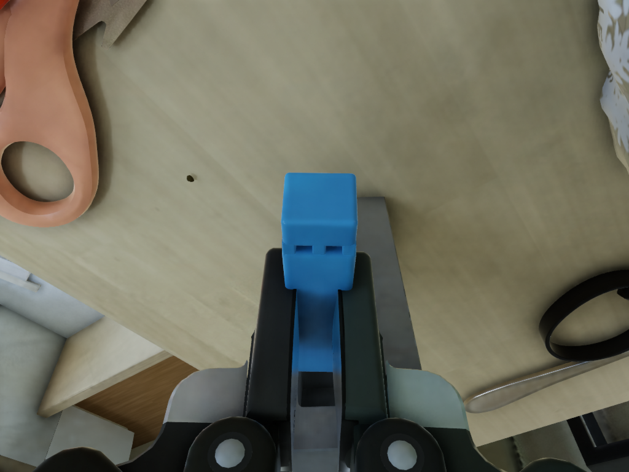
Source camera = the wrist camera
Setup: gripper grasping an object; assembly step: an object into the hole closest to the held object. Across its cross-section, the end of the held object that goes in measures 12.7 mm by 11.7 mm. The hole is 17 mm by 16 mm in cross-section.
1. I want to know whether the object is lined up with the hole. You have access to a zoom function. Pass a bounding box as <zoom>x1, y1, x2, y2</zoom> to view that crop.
<zoom>230, 160, 480, 410</zoom>
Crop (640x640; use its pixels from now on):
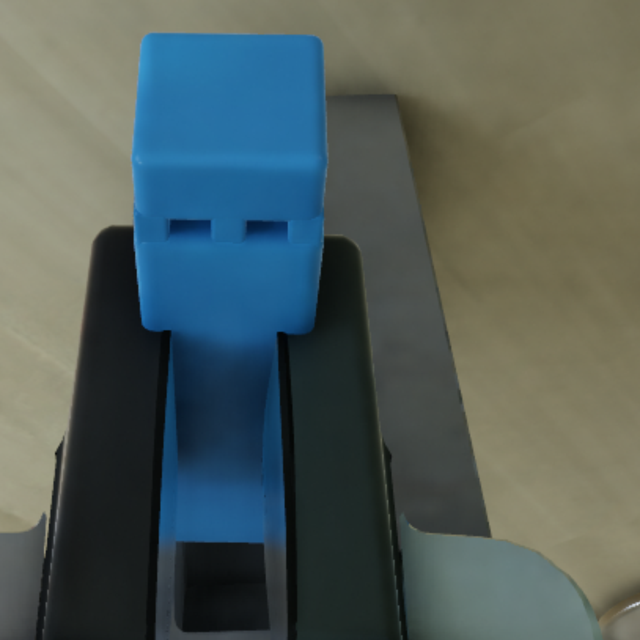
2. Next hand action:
Tilt the object's rear end 10° farther from the camera, pivoting on its leading end. Roll it 3° counterclockwise, as seen from its rear end. Move the object 2.7 mm right. Then slide it straight in.
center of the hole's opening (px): x=252, y=560
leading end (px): x=226, y=492
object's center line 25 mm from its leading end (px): x=229, y=373
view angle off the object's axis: 23°
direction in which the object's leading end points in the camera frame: [0.00, 0.60, 0.80]
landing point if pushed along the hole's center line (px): x=227, y=559
